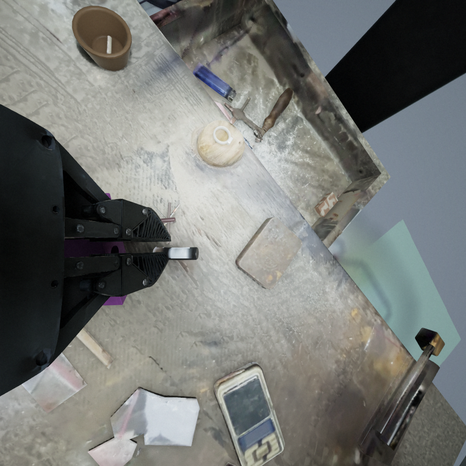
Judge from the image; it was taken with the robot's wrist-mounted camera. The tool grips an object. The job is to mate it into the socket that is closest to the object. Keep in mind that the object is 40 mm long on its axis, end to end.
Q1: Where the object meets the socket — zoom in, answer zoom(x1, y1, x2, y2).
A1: zoom(90, 190, 210, 310)
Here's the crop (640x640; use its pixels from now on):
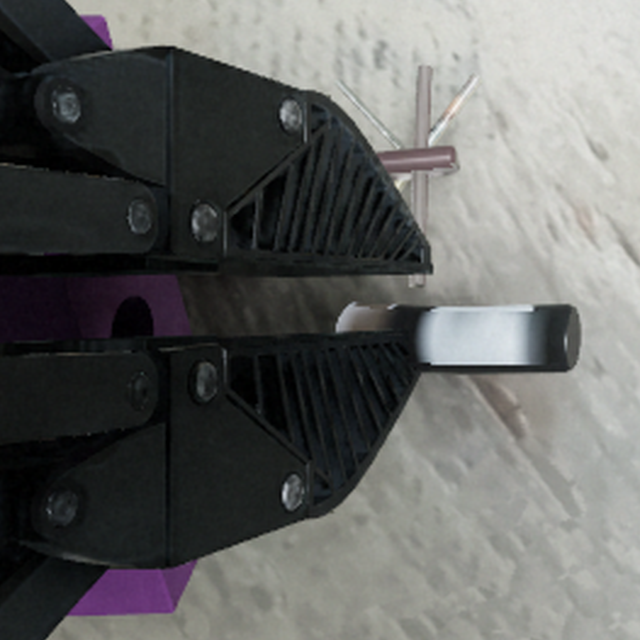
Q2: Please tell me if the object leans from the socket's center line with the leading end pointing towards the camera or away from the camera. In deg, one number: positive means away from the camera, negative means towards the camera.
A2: 15
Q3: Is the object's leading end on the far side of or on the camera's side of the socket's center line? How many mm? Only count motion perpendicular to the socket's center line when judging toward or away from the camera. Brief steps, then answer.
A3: Leading end at (348, 335), socket at (133, 336)
Gap along the axis ≈ 32.3 mm
Pushed straight in, it lands at (150, 337)
Its miss has a component of 16.8 px away from the camera
Scale that way ≈ 2.81 px/mm
Offset = 16.8 / 2.81 = 6.0 mm
Answer: 6.0 mm to the far side
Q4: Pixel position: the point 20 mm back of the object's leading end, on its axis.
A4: (459, 336)
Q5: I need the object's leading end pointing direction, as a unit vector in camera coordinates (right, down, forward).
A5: [-0.98, 0.01, 0.17]
